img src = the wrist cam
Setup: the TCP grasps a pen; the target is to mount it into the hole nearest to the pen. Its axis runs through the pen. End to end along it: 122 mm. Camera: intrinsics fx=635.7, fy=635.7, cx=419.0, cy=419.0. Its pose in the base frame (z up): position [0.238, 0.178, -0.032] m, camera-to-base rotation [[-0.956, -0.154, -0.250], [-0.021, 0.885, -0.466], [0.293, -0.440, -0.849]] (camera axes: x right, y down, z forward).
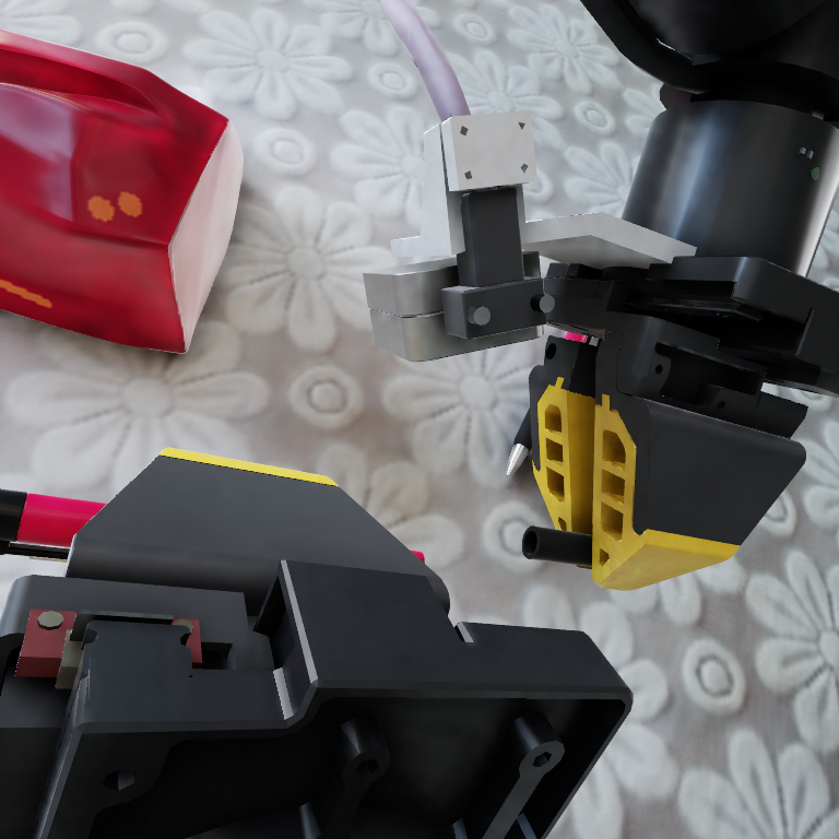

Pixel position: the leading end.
(418, 564)
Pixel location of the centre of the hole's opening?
(530, 542)
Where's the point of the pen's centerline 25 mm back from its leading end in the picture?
(338, 555)
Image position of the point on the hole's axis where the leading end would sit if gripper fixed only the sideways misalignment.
(417, 526)
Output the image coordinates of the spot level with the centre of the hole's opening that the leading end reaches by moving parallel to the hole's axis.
(533, 578)
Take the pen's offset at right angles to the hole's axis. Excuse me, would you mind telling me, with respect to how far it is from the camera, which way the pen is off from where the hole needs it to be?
Too near the camera
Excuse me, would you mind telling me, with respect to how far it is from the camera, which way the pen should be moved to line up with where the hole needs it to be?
Farther from the camera
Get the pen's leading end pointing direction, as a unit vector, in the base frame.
[-0.97, -0.05, -0.25]
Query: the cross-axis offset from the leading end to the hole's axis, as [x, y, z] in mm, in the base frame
[0.3, -11.3, -0.3]
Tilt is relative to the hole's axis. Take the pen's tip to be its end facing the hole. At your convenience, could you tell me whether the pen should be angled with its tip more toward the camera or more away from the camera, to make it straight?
Toward
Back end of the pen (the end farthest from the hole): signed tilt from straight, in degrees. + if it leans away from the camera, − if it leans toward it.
-8°
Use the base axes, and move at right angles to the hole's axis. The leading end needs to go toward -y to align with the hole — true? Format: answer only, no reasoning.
yes
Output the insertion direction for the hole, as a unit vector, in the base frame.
[-0.99, -0.02, -0.12]
